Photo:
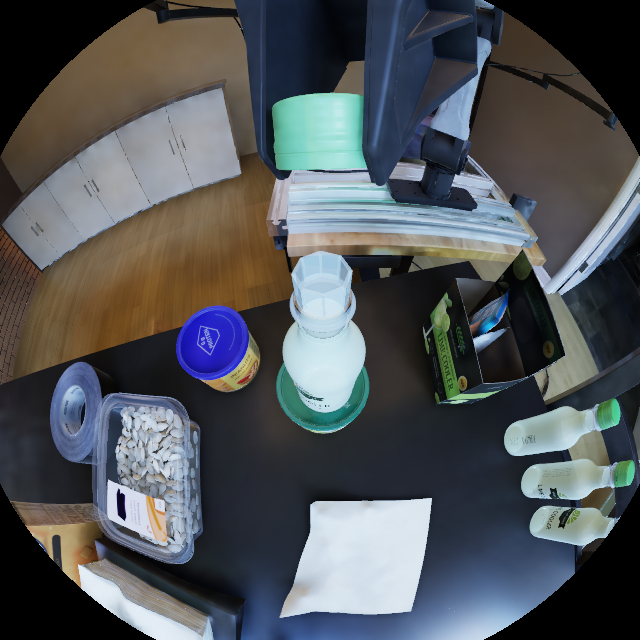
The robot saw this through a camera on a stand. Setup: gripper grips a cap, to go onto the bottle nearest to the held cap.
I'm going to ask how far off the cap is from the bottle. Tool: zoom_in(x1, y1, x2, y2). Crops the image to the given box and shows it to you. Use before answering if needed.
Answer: zoom_in(180, 30, 500, 350)
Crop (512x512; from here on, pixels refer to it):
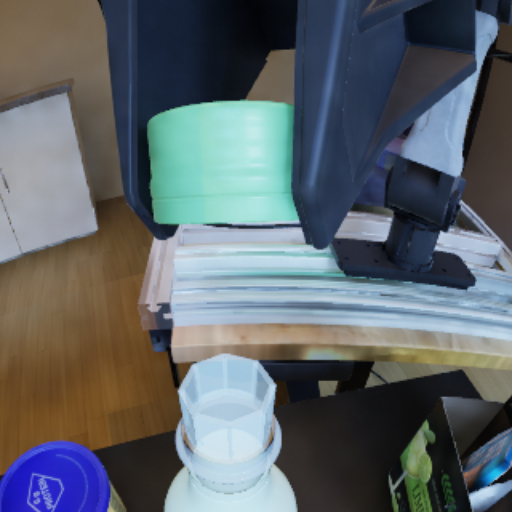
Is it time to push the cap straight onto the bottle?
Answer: Not yet. Swing the cap's back end 19 degrees toward the viewer, pivoting on its leading end. Shift the cap 0.23 cm to the left and 0.52 cm toward the viewer. Then guide it straight on.
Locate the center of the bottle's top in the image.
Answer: (227, 387)
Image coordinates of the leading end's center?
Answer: (237, 214)
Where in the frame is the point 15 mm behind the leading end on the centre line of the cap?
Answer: (232, 123)
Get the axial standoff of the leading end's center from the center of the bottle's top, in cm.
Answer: 3.66 cm
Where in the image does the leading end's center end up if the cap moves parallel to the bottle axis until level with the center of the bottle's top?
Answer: (237, 369)
